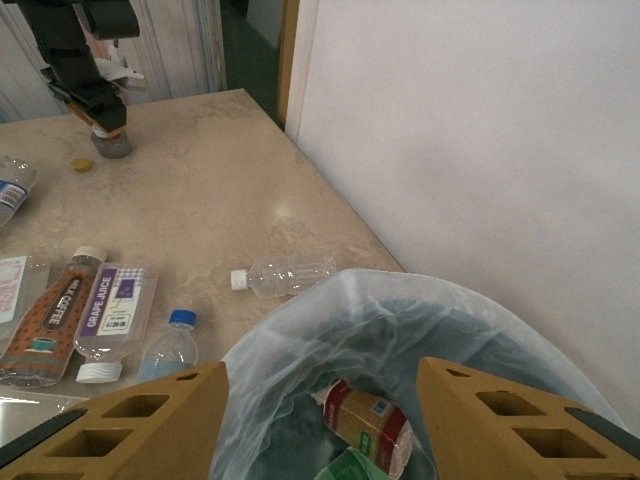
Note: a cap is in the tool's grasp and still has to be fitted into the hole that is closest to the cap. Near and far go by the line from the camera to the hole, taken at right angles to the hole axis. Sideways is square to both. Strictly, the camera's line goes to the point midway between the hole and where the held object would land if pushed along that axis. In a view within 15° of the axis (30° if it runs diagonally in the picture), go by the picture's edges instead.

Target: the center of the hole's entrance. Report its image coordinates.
[109, 135]
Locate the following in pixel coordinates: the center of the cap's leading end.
[104, 132]
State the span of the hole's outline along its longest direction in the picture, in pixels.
21 px
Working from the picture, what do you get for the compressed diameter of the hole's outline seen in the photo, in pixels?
11 px
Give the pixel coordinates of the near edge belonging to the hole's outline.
[111, 141]
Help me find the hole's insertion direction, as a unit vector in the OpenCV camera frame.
[-0.20, 0.54, 0.82]
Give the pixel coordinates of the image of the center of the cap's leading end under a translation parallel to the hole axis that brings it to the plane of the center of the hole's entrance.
[106, 136]
